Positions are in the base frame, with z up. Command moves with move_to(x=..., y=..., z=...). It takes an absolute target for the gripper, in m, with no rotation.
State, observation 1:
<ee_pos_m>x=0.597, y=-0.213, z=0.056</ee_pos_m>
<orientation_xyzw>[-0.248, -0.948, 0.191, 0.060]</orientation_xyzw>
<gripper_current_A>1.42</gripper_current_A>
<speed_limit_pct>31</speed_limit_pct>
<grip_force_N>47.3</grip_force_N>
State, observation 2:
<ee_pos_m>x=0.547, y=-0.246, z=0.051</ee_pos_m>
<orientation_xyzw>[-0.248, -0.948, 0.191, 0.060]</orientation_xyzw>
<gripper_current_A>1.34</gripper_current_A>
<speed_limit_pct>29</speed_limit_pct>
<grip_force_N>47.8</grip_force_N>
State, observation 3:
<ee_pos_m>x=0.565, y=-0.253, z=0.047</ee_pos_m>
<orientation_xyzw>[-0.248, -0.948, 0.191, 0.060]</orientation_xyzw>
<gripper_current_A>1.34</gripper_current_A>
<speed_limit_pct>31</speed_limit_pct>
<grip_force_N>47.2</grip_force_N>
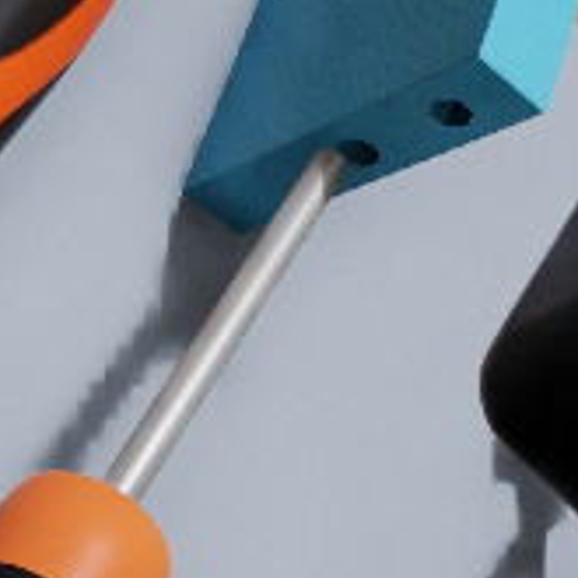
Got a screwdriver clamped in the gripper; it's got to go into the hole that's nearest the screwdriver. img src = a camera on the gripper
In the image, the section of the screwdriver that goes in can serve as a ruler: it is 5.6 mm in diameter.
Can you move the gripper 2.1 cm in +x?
move_to(x=0.586, y=-0.253, z=0.047)

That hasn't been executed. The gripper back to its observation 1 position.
move_to(x=0.597, y=-0.213, z=0.056)
